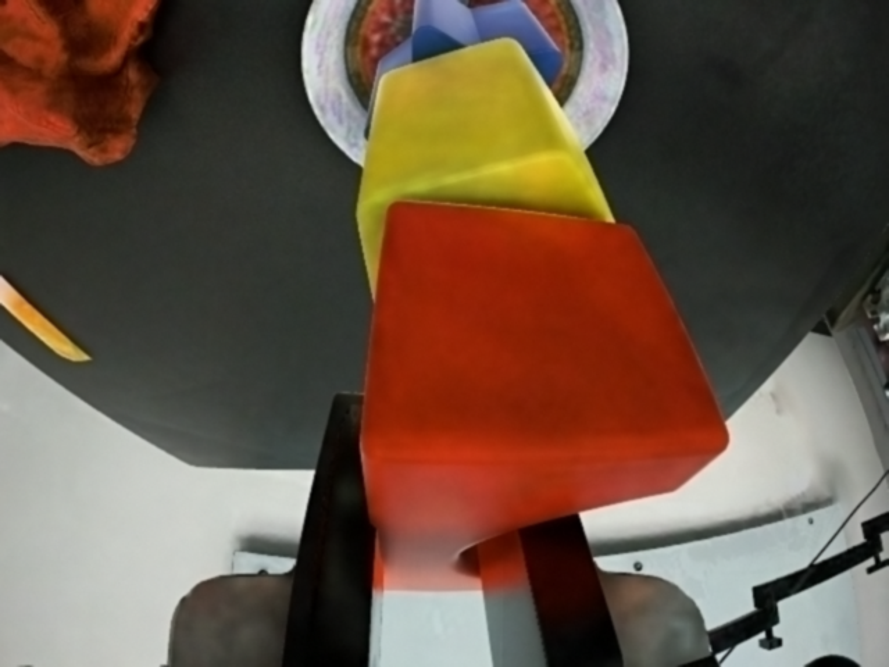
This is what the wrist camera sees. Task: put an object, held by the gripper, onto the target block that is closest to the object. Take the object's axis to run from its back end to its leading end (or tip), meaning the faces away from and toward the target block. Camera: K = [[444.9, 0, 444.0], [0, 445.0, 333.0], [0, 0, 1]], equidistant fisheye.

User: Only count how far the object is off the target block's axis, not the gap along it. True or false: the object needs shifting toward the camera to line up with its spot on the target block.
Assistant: True

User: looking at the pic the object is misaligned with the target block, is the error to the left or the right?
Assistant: to the left

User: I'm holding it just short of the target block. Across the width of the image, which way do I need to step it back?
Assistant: To the right.

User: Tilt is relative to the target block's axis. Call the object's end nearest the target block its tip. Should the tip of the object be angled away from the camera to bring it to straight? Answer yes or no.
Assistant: no

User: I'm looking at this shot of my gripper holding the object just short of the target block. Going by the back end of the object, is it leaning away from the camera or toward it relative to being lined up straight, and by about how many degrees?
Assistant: Toward the camera, 8.0°
